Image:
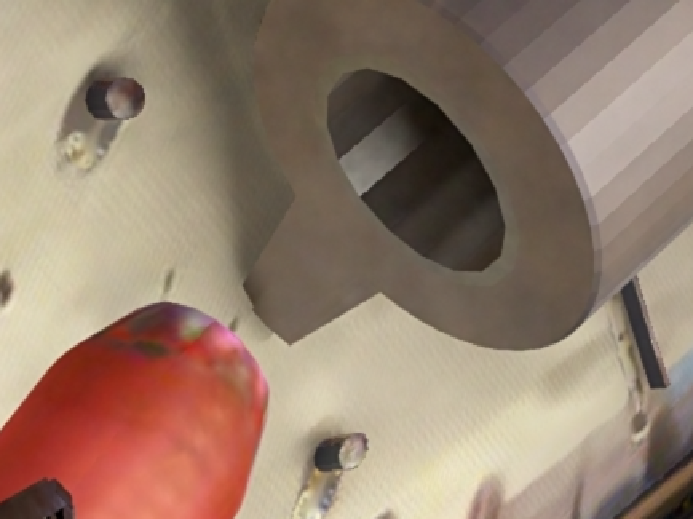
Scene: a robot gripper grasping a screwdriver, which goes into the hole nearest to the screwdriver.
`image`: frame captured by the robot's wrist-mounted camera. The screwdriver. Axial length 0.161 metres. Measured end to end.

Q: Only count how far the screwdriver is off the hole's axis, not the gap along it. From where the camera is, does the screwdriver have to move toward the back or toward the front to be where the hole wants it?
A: back
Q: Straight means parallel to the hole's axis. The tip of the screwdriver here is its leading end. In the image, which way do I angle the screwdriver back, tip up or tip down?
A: Tip down
